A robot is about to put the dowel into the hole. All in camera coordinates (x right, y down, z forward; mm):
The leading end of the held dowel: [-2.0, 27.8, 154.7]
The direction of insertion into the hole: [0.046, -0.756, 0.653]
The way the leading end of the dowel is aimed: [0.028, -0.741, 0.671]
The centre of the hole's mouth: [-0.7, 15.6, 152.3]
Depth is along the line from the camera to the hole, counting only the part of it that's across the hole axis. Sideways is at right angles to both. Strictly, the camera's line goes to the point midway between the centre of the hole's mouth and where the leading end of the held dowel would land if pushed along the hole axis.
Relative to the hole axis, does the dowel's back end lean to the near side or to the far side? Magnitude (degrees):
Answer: 1° to the near side

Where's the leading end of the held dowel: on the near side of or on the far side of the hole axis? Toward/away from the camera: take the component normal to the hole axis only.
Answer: far side

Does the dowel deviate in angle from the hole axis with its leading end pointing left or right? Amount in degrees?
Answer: 1° left

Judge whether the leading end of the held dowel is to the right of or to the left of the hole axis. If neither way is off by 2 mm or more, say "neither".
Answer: neither
